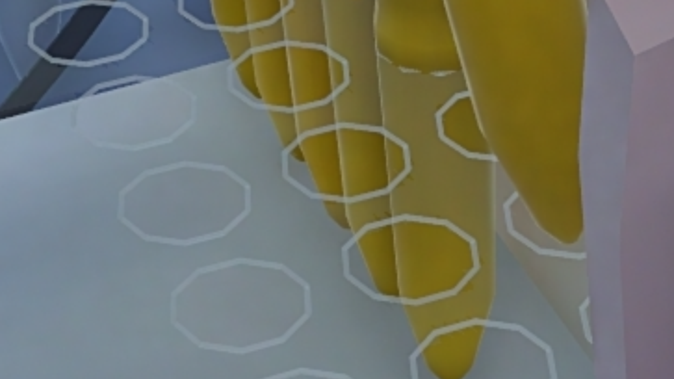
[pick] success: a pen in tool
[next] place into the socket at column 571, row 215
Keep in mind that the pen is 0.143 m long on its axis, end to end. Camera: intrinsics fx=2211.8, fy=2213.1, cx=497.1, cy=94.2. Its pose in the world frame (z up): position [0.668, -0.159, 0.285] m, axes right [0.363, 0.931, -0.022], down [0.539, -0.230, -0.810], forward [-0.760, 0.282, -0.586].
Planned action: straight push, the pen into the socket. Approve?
Not yet. Tilt the pen's back end 10 degrees right, pivoting on its bottom. Move the pen 6 mm farther from the camera. Then push it straight in.

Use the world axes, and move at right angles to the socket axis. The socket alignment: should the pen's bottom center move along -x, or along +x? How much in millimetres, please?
6 mm -x

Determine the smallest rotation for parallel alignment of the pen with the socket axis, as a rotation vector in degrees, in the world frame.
[-10, 4, 0]

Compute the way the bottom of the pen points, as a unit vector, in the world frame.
[0.07, 0.17, -0.98]

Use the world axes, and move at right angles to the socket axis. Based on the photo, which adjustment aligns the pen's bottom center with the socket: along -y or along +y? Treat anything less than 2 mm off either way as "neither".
+y
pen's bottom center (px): x=569, y=236
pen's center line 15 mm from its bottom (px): x=538, y=106
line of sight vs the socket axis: 51 degrees
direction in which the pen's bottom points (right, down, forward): [0.20, 0.79, 0.57]
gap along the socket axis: 3 mm
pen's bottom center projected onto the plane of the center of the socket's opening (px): x=569, y=259
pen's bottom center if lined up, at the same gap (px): x=571, y=193
